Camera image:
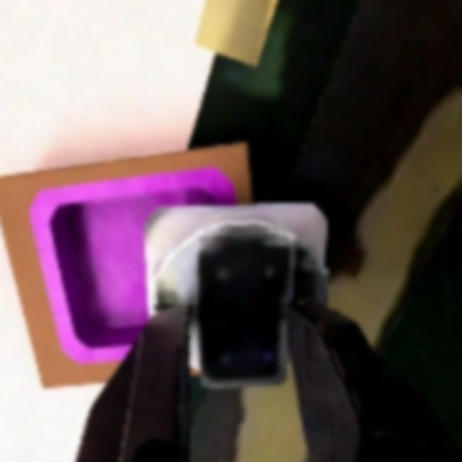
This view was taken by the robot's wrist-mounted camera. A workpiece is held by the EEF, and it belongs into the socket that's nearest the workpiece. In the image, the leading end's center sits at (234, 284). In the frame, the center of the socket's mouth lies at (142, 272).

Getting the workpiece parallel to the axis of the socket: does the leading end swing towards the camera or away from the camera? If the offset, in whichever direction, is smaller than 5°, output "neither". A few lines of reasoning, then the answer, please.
If it were straight, the workpiece would be seen about 19° from end-on
It's seen about 20° from end-on
Its back end leans 20 - 19 = 1° away from the camera, so its leading end points towards the camera
Answer: neither

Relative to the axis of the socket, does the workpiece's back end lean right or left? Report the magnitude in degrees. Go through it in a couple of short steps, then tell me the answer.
Leading end at (234, 284)
50 mm back along its center line: (260, 372)
If it were straight, that would be at (245, 369)
The difference has a component of 15.4 px right
At about 5.36 px/mm, that's 15.4 / 5.36 = 2.9 mm
Its back end leans asin(2.9 / 50) = 3° that way, so its leading end points left
Answer: 3° right

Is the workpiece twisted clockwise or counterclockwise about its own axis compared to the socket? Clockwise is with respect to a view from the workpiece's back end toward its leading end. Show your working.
Across its leading end, its midline runs from (148, 286) to (320, 282)
Matched to the socket, that would run from (149, 294) to (320, 273)
So it's rolled about 6° clockwise
Answer: Clockwise

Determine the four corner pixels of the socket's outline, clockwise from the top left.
(44, 206), (216, 184), (233, 335), (77, 350)

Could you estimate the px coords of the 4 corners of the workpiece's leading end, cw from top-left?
(143, 206), (325, 201), (315, 353), (152, 357)

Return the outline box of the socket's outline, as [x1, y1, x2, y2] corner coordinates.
[44, 184, 233, 350]

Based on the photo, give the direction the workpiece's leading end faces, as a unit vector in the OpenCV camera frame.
[-0.01, -0.30, 0.96]

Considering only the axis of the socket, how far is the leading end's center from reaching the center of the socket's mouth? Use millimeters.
6.3 mm

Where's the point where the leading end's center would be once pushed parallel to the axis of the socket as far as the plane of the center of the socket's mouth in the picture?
(233, 277)
